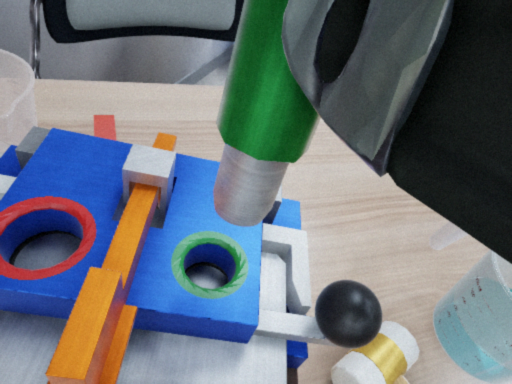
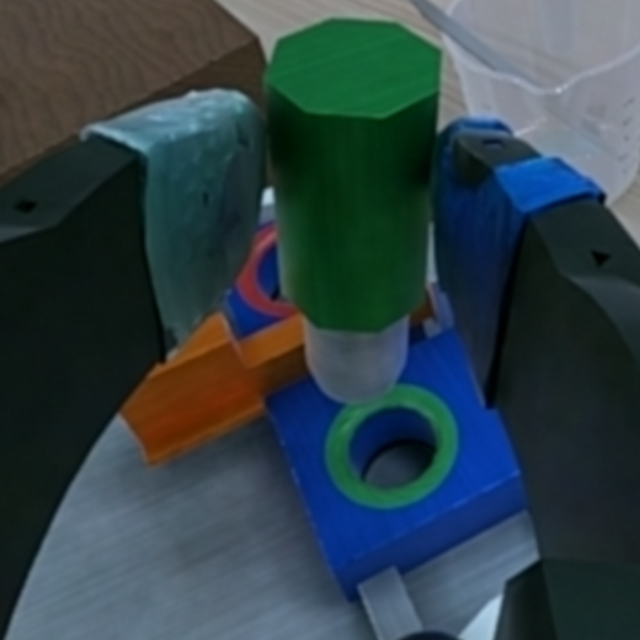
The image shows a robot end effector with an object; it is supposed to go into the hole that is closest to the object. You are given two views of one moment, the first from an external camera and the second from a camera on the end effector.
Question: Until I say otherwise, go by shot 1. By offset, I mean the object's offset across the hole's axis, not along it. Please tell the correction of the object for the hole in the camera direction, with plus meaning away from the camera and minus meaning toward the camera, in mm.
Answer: +1.3 mm
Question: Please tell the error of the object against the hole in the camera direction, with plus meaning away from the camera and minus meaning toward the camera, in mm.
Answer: -1.3 mm
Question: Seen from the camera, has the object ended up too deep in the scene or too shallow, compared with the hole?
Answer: Too shallow
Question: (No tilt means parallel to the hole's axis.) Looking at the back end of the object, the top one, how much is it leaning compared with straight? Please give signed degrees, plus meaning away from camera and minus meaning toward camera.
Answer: +12°
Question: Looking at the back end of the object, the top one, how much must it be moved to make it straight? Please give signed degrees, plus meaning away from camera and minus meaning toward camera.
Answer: -12°
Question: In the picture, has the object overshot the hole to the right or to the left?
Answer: It has overshot to the right.
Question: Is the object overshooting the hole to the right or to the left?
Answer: right
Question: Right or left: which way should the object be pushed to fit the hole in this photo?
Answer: It should be pushed to the left.
